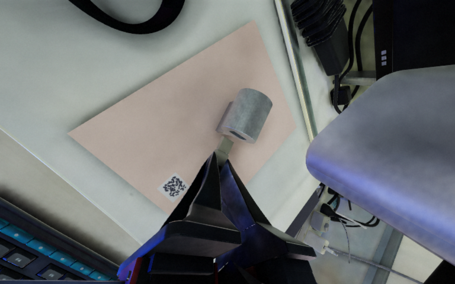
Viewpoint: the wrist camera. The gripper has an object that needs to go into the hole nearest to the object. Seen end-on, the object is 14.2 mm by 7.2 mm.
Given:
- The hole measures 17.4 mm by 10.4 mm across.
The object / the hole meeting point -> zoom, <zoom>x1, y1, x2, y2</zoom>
<zoom>180, 100, 280, 200</zoom>
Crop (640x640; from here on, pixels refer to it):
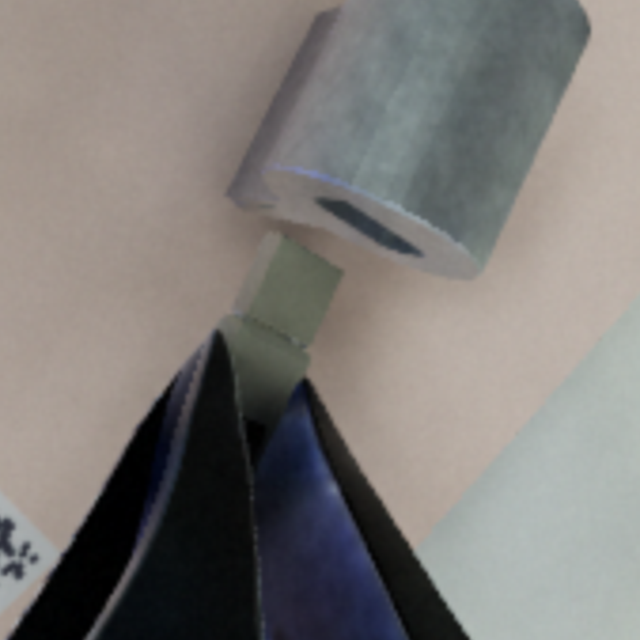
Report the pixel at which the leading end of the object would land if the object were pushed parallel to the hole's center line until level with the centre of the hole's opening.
(327, 207)
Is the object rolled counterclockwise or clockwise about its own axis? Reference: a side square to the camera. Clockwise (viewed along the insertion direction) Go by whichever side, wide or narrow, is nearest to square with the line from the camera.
Clockwise
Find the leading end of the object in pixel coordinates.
(306, 251)
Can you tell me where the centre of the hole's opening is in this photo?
(369, 227)
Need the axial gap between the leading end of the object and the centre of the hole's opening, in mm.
6.9 mm
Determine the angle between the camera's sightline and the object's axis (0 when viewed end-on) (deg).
81°
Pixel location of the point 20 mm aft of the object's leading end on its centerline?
(245, 383)
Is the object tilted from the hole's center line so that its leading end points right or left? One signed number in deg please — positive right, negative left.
-1
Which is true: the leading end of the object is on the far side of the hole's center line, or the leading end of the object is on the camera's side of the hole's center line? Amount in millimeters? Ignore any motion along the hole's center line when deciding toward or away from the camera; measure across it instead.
Unclear from this view: probably between 7.0 mm to the camera's side and 4.0 mm to the far side. I'd look again from closer, or from another side.
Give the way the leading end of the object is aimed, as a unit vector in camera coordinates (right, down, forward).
[0.41, -0.90, 0.14]
